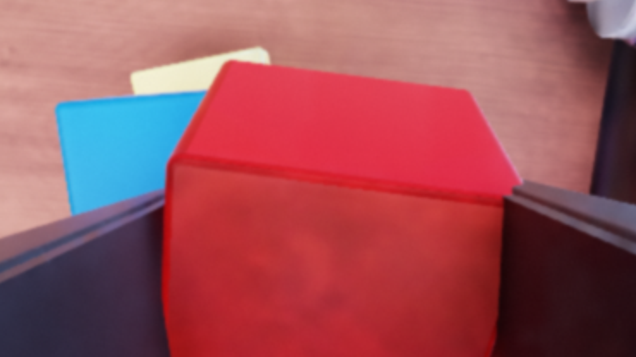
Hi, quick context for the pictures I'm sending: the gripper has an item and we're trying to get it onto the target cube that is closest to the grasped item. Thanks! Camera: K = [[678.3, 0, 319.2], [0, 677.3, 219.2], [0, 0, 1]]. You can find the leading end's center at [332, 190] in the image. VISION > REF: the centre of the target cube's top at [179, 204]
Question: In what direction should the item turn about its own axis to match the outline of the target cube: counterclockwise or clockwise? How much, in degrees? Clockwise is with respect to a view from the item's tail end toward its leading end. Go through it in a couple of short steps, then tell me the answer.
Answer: Across its leading end, its midline runs from [214, 175] to [447, 205]
Matched to the target cube, that would run from [215, 197] to [450, 183]
So it's rolled about 12° clockwise
Answer: counterclockwise, 12 degrees
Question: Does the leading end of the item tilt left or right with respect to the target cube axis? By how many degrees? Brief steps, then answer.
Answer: Leading end at [332, 190]
20 mm back along its center line: [333, 276]
If it were straight, that would be at [344, 223]
The difference has a component of 10.7 px left
At about 10.25 px/mm, that's 10.7 / 10.25 = 1.0 mm
Its tail end leans asin(1.0 / 20) = 3° that way, so its leading end points right
Answer: right, 3 degrees
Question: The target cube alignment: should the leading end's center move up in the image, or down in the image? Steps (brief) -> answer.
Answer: Leading end at [332, 190], target cube at [179, 204]
Gap along the axis ≈ 5.1 mm
Pushed straight on, it lands at [329, 184]
Its miss has a component of 19.0 px up in the image
Scale that way ≈ 7.47 px/mm
Offset = 19.0 / 7.47 = 2.5 mm
Answer: down
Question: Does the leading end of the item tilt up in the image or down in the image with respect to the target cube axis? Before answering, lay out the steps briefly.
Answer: Leading end at [332, 190]
20 mm back along its center line: [333, 276]
If it were straight, that would be at [344, 223]
The difference has a component of 54.0 px down in the image
At about 9.95 px/mm, that's 54.0 / 9.95 = 5.4 mm
Its tail end leans asin(5.4 / 20) = 16° that way, so its leading end points up in the image
Answer: up
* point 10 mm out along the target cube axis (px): [166, 219]
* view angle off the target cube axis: 14 degrees
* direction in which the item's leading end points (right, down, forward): [0.01, -0.46, 0.89]
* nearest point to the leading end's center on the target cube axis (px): [173, 211]
